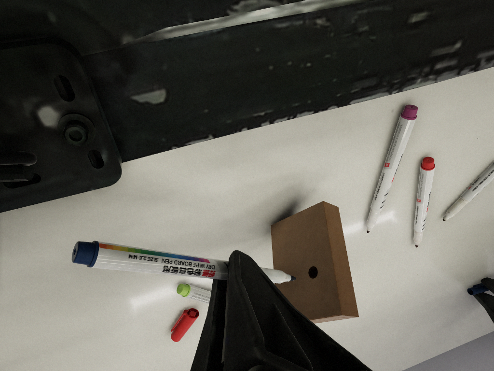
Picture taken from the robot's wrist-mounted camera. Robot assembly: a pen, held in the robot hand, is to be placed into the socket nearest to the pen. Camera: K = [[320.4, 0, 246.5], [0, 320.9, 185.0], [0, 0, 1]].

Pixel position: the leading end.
(295, 278)

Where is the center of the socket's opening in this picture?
(313, 272)

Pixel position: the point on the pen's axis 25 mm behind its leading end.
(268, 275)

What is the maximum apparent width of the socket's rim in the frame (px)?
12

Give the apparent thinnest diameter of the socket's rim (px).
9

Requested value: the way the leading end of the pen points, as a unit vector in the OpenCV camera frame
[0.76, 0.26, 0.60]

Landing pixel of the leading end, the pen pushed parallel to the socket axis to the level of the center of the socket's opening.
(310, 281)

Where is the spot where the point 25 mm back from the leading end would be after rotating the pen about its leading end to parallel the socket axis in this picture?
(267, 273)

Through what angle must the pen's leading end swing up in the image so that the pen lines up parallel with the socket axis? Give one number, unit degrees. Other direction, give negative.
-2.2

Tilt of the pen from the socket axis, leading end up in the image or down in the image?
Up

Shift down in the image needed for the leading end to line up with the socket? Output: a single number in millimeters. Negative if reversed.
-6.3

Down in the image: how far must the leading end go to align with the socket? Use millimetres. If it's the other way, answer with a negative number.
-6.3

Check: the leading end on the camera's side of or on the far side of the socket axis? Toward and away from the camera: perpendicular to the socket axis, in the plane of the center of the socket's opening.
Far side

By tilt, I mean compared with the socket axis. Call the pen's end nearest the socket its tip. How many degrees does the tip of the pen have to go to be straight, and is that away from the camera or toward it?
2.6°, toward the camera
